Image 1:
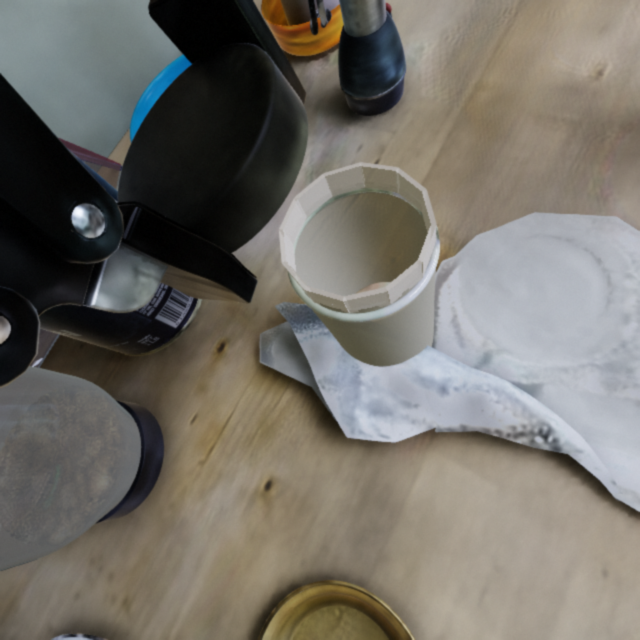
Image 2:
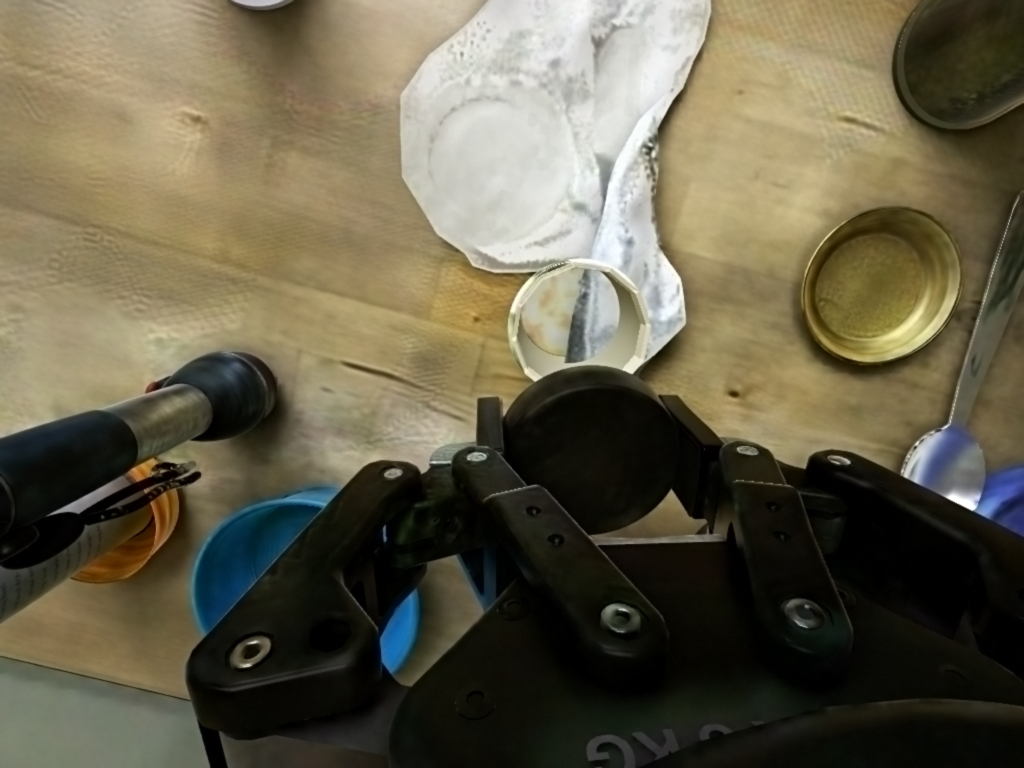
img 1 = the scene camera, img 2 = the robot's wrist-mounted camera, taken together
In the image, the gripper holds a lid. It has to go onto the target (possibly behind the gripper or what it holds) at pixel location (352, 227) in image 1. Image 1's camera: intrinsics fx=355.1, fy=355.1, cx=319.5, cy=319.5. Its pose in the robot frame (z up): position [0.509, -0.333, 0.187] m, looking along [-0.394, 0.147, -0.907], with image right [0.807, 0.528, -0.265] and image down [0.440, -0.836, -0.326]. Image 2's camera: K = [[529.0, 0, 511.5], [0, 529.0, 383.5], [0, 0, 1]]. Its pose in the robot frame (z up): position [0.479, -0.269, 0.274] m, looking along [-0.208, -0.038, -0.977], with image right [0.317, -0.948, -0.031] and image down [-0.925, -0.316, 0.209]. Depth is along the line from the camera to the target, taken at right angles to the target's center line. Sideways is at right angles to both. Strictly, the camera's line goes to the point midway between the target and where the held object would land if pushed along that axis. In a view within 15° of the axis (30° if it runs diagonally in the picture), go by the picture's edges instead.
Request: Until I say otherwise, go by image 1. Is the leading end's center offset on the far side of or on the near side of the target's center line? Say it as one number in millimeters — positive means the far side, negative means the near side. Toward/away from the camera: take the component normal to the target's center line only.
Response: 19.1
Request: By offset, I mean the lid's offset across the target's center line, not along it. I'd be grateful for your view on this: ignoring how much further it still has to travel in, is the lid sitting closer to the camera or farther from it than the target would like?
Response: farther
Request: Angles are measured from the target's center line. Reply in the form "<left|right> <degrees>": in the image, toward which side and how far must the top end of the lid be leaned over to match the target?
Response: right 14
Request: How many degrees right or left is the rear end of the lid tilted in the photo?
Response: 14° left.
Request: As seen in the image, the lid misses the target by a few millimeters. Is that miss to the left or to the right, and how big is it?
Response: To the left, 22.9 mm
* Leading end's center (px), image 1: x=226, y=172
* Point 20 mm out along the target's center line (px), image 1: x=336, y=178
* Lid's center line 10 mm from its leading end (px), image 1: x=195, y=146
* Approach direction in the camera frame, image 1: [0.26, 0.33, 0.91]
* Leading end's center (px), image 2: x=583, y=441
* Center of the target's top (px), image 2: x=581, y=333
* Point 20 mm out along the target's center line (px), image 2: x=587, y=341
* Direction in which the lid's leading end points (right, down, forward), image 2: [-0.07, -0.44, 0.90]
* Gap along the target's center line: 20.6 mm
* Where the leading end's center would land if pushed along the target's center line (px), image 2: x=577, y=422
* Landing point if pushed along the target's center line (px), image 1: x=260, y=219
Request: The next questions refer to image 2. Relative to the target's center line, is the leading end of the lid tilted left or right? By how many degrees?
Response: Left, 5°
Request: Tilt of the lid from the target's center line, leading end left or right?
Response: Left
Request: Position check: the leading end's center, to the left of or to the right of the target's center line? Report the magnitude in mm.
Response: Left, 0.5 mm
